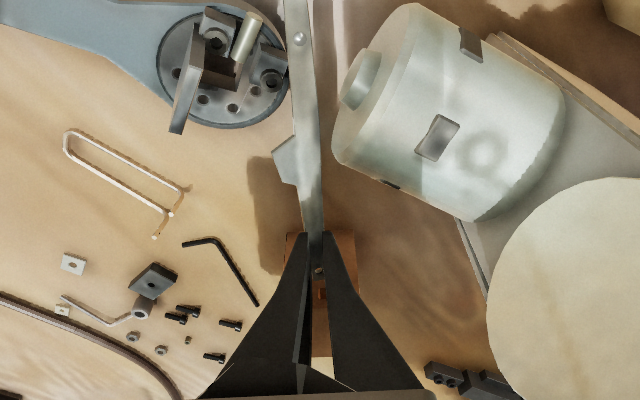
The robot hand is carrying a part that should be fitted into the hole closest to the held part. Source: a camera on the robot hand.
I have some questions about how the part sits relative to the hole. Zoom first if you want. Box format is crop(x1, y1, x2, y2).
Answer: crop(270, 210, 370, 310)
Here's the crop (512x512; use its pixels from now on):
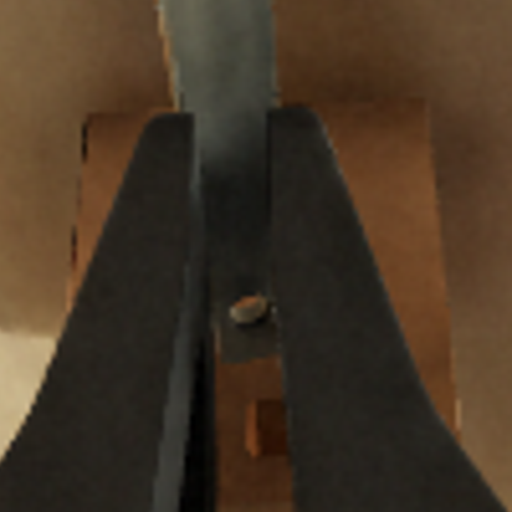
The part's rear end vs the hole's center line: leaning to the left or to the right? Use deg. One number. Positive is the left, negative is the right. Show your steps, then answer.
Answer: Leading end at (255, 351)
30 mm back along its center line: (222, 35)
If it were straight, that would be at (231, 32)
The difference has a component of 9.3 px to the left
At about 14.77 px/mm, that's 9.3 / 14.77 = 0.6 mm
Its rear end leans asin(0.6 / 30) = 1° that way, so its leading end points to the right
Answer: 1
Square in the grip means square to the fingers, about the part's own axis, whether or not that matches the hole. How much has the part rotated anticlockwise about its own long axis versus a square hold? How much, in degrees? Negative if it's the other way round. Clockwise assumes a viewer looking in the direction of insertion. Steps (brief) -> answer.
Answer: Across its leading end, its midline runs from (220, 360) to (291, 342)
Square in the fingers, that would run from (218, 353) to (293, 349)
So it's rolled about 14° anticlockwise
Answer: 14
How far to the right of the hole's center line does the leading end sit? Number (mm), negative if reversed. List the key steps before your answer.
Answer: Leading end at (255, 351), hole at (315, 425)
Gap along the axis ≈ 6.8 mm
Pushed straight in, it lands at (260, 414)
Its miss has a component of 54.0 px to the left
Scale that way ≈ 13.02 px/mm
Offset = 54.0 / 13.02 = 4.1 mm
Answer: -4.1
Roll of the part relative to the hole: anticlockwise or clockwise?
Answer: Anticlockwise
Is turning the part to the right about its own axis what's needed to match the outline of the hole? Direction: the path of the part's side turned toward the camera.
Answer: No
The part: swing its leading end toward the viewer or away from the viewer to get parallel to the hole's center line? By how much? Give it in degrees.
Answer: 0°
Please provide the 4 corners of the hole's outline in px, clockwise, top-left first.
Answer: (246, 400), (382, 395), (386, 452), (246, 457)
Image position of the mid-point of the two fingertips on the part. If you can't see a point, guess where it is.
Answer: (237, 161)
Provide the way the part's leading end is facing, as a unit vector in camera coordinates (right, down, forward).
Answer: [0.07, 0.82, 0.57]
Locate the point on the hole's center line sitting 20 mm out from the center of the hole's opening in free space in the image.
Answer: (304, 229)
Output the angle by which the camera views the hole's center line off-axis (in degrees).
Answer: 43
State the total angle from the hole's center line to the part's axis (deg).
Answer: 1
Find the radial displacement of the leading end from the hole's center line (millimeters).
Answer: 4.4
